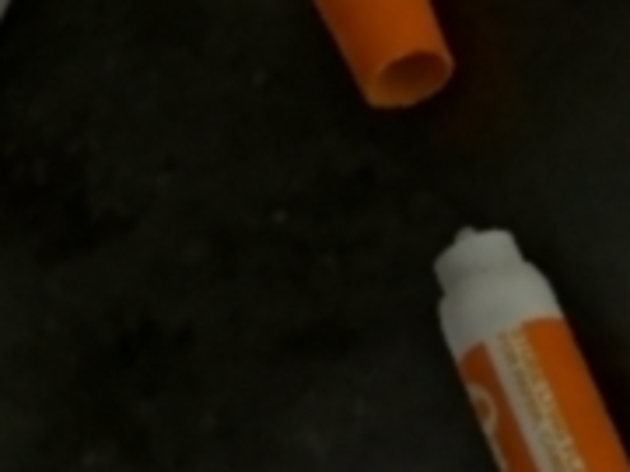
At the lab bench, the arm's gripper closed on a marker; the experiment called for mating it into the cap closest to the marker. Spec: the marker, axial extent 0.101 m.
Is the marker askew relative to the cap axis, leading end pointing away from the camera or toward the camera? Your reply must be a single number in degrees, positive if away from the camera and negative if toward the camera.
+0.3
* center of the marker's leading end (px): (463,229)
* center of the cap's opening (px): (408,79)
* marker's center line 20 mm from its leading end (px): (513,346)
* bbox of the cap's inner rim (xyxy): [368, 52, 448, 105]

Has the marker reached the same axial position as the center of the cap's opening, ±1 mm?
no
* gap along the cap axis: 27.0 mm
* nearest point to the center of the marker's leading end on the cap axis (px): (471,220)
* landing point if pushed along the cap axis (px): (401,89)
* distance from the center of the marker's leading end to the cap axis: 2.5 mm
